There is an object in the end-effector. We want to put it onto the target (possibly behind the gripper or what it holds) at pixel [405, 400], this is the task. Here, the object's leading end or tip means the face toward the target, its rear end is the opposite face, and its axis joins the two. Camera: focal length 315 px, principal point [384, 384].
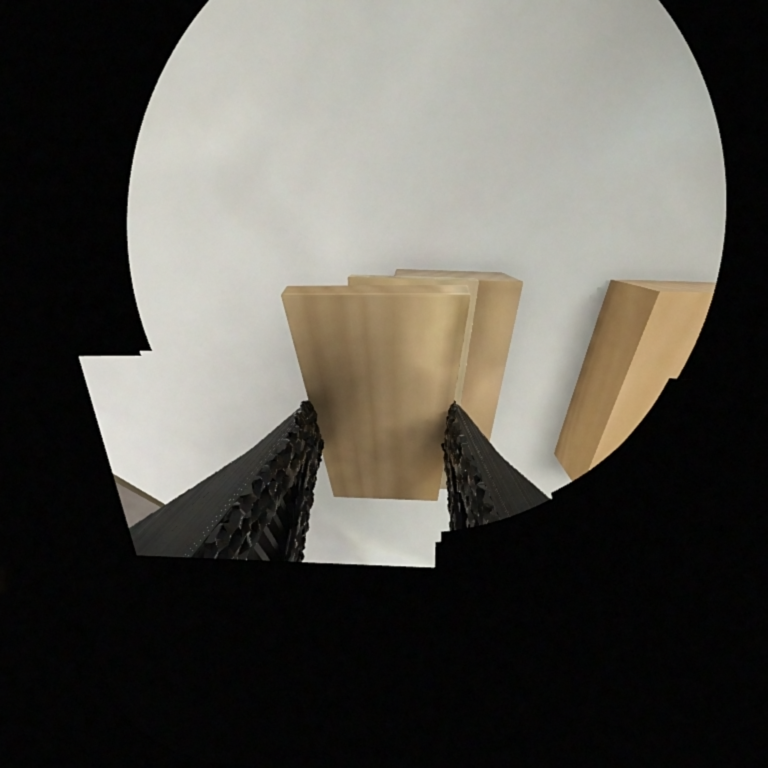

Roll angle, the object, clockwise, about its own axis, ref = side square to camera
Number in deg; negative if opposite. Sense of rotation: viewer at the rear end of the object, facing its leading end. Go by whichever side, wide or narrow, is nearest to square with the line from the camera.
-5

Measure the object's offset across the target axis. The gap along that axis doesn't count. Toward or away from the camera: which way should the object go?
Away from the camera

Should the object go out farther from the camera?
Yes

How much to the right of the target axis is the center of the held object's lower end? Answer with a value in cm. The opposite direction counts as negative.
-0.89

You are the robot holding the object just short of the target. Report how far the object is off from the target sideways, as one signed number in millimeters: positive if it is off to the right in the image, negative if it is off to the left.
-8.9 mm

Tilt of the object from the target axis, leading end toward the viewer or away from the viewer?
Toward

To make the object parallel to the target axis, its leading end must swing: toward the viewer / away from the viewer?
Away

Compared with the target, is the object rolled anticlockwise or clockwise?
Anticlockwise

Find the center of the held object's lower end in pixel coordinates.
[382, 415]

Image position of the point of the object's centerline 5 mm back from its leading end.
[381, 425]

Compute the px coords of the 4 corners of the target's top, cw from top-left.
[346, 276], [480, 280], [448, 490], [352, 484]

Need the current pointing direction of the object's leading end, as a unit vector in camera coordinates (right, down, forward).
[0.06, -0.66, 0.75]

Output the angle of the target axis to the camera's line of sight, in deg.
29°

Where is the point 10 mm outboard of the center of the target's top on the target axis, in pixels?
[405, 412]

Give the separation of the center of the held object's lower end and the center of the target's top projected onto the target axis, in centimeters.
2.00 cm

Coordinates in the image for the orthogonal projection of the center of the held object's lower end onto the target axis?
[405, 426]

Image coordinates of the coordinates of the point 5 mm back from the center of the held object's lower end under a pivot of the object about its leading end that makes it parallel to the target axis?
[381, 422]

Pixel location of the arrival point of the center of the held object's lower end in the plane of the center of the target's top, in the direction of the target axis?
[385, 389]
